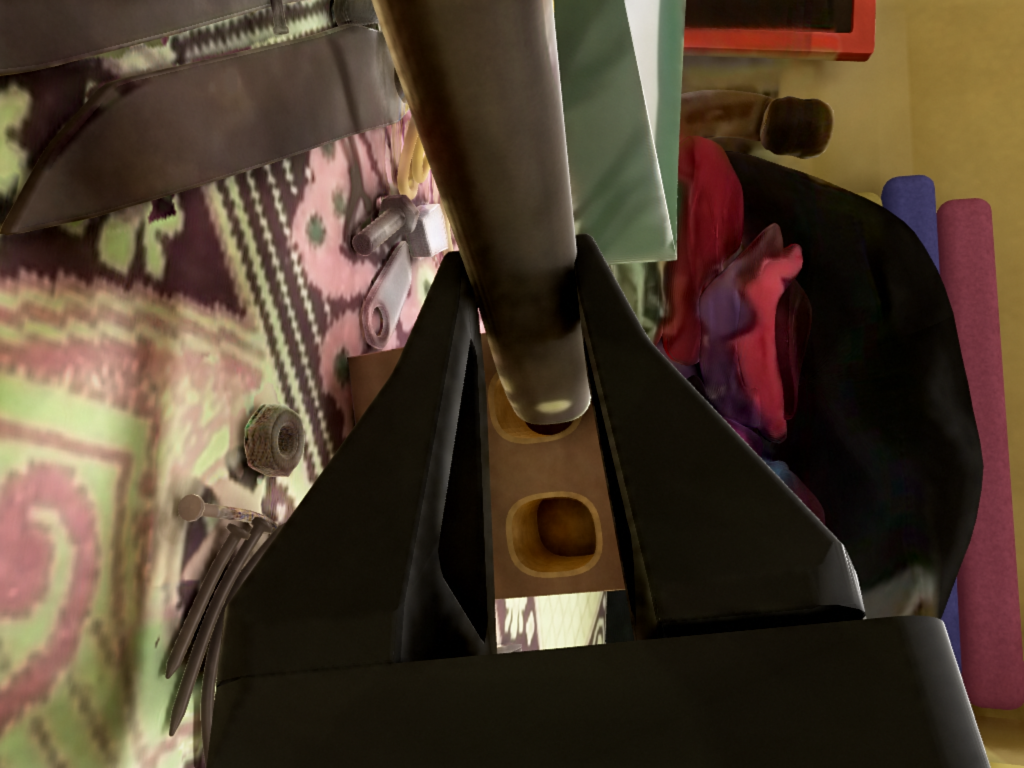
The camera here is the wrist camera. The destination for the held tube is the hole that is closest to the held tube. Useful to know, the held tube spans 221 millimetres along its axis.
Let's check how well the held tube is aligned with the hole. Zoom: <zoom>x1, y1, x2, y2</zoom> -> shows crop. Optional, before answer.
<zoom>330, 220, 650, 540</zoom>
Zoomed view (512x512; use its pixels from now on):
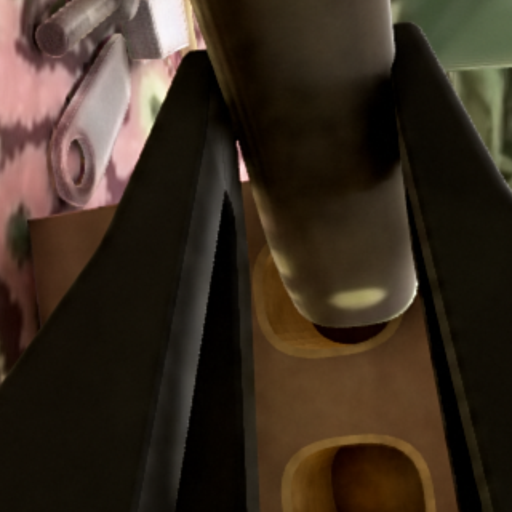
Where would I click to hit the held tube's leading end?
x=353, y=278
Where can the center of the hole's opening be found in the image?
x=327, y=289
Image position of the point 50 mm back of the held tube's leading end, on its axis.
x=320, y=127
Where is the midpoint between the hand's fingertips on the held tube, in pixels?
x=306, y=70
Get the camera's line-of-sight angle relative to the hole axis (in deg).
16.1 degrees
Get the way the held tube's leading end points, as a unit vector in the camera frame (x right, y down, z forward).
[0.12, 0.35, 0.93]
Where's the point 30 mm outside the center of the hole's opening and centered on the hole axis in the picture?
x=262, y=288
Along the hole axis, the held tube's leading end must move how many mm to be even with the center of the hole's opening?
3 mm
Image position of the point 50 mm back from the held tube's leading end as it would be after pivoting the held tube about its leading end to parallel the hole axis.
x=237, y=272
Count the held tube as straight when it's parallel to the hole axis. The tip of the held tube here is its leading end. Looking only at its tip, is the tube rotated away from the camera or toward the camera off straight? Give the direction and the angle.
Away from the camera, 9.8°
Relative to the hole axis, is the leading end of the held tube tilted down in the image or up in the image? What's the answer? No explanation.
down
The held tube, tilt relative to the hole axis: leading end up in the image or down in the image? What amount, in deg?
down, 19.3 degrees
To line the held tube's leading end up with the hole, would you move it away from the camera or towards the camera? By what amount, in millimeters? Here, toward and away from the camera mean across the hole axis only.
away, 5 mm
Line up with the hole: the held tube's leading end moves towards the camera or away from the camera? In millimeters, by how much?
away, 5 mm
